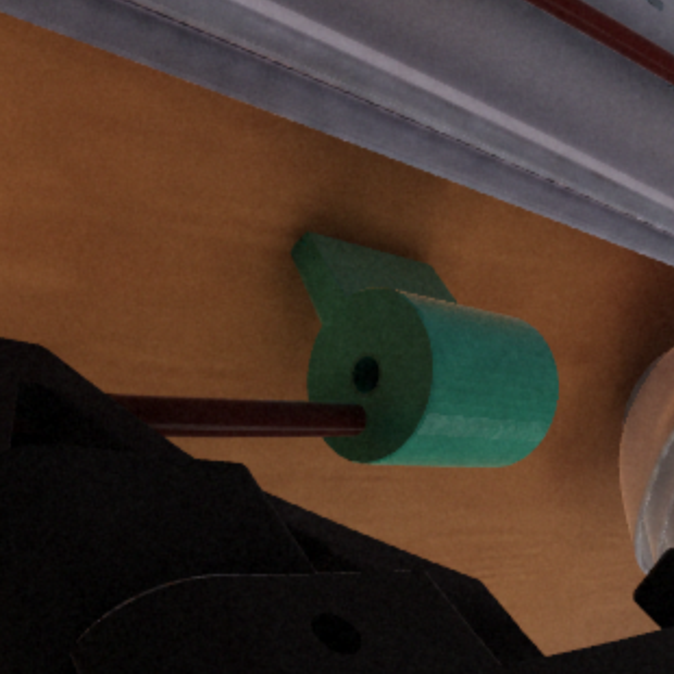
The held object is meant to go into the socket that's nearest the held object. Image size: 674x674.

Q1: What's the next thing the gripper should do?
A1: Swing the held object's tail end 3° toward the top of the picture and 4° to the far side, pivoting on its leading end. Move the held object 8.9 mm toward the top of the picture and 2.4 mm to the far side. Then guide it straight in.
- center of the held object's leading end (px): (354,419)
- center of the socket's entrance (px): (366,374)
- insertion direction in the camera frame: [0.66, 0.22, 0.72]
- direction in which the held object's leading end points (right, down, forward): [0.61, 0.17, 0.77]
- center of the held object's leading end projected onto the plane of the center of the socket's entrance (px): (369,420)
